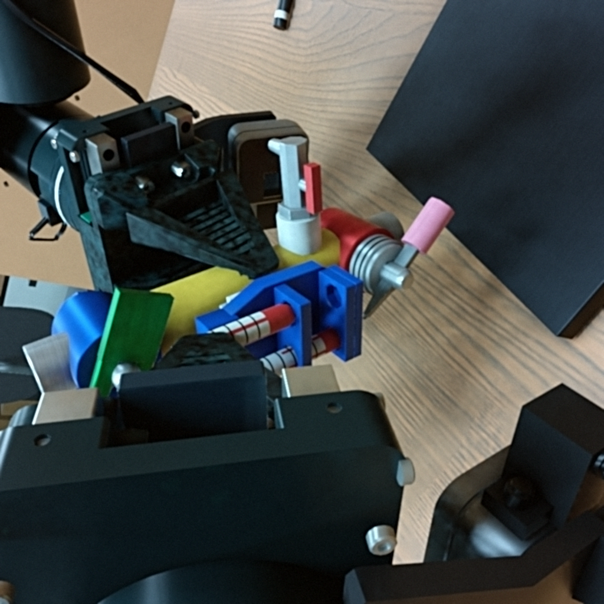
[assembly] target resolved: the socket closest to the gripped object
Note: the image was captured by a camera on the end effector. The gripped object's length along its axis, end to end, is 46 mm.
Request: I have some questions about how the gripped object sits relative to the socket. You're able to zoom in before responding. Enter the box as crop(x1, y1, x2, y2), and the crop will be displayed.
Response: crop(190, 240, 320, 370)
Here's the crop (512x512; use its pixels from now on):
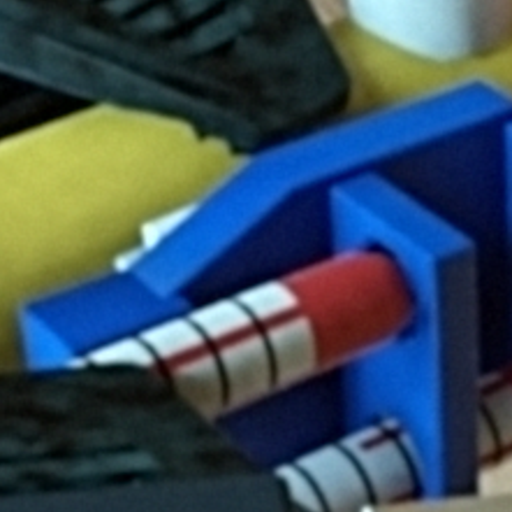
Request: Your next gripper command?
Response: Swing the gripped object's back end 3° away from the camera, pivoting on its leading end. Move the gripped object 0.30 cm away from the camera. Then guide it straight in.
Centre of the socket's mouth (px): (386, 292)
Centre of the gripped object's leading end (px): (392, 288)
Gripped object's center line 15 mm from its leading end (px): (258, 343)
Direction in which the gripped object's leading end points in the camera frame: [0.79, -0.32, 0.52]
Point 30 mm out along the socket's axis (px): (105, 406)
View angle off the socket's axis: 64°
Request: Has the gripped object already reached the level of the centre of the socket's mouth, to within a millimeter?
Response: Yes
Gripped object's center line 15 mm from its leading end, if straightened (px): (255, 344)
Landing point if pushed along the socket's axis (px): (399, 285)
